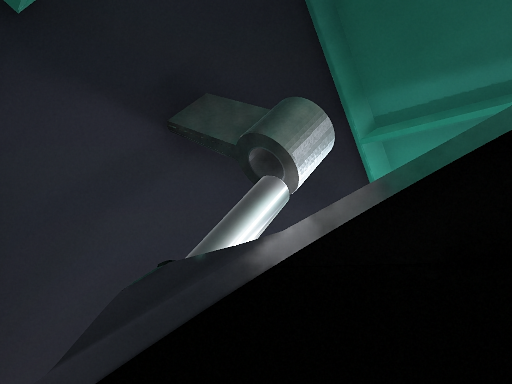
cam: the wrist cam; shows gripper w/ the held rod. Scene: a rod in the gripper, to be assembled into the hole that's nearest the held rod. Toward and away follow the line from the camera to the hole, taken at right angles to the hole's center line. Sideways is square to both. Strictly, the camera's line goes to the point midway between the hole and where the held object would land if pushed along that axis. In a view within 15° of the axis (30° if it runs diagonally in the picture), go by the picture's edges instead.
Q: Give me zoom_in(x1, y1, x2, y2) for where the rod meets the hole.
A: zoom_in(220, 130, 360, 270)
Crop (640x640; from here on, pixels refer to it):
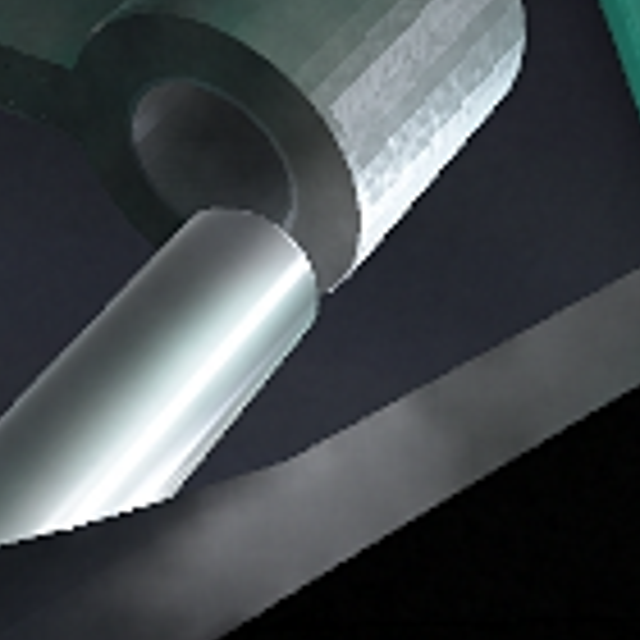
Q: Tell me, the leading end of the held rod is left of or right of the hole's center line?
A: right
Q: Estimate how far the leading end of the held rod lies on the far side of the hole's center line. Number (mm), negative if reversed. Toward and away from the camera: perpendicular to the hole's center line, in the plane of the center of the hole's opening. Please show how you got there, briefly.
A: Leading end at (255, 266), hole at (210, 164)
Gap along the axis ≈ 1.3 mm
Pushed straight in, it lands at (265, 254)
Its miss has a component of 26.9 px farther from the camera
Scale that way ≈ 9.77 px/mm
Offset = 26.9 / 9.77 = 2.8 mm
Final answer: 2.8
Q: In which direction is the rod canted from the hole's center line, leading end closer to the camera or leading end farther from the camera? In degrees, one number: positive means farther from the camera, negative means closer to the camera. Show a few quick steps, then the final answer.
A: If it were straight, the rod would be seen about 54° from end-on
It's seen about 49° from end-on
Its back end leans 54 - 49 = 5° closer to the camera, so its leading end points farther from the camera
Final answer: 5
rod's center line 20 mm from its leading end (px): (74, 470)
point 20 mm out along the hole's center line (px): (7, 368)
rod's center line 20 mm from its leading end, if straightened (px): (61, 478)
